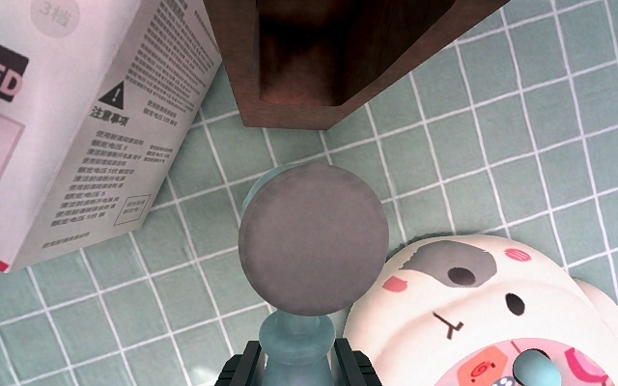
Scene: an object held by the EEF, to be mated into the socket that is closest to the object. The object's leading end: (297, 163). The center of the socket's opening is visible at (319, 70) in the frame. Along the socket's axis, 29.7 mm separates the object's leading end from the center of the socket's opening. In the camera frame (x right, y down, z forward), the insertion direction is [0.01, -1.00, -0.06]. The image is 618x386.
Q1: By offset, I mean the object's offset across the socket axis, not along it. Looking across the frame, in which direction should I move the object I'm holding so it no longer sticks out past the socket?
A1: To the right.

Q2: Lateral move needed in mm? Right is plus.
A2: 7.4 mm

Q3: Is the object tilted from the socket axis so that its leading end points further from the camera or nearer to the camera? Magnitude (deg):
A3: nearer, 0.8 degrees

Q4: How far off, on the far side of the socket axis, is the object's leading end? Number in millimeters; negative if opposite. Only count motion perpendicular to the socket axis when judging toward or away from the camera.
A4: 5.0

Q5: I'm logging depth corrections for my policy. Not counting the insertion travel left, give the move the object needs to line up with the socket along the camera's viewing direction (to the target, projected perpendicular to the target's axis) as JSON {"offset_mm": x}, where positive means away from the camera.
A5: {"offset_mm": -5.0}

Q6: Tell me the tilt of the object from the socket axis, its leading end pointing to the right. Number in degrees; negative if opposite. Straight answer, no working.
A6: -0.1

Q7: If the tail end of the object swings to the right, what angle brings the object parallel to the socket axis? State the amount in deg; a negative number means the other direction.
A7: -0.1

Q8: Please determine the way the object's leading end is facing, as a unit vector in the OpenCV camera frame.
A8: [0.01, -1.00, -0.08]

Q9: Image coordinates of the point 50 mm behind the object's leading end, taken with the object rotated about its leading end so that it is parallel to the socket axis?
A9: (296, 301)
